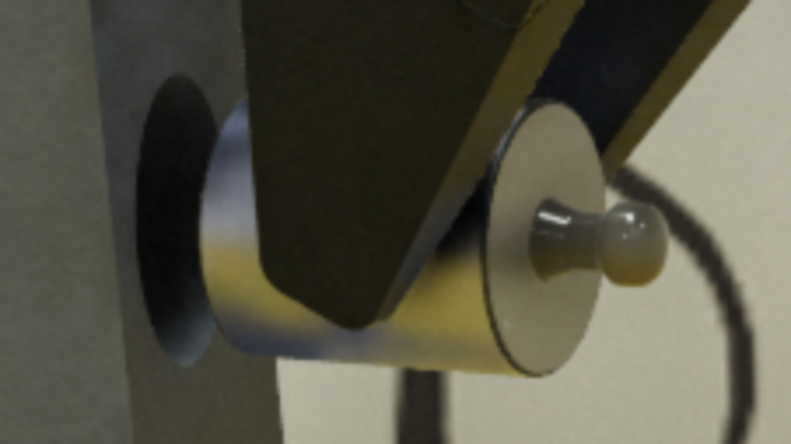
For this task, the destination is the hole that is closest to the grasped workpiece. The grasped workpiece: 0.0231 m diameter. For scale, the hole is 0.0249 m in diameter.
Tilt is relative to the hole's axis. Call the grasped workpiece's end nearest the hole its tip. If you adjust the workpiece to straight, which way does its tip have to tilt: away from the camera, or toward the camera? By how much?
Toward the camera, 11 degrees
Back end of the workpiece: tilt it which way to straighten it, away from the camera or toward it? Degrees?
Away from the camera, 11°
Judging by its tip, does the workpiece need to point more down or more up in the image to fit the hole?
down
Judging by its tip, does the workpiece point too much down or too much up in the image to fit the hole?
up
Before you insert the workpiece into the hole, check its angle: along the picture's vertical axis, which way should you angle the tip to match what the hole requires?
Down
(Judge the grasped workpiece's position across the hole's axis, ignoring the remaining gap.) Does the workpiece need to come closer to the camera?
No.
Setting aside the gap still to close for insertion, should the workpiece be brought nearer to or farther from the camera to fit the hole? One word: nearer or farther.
farther
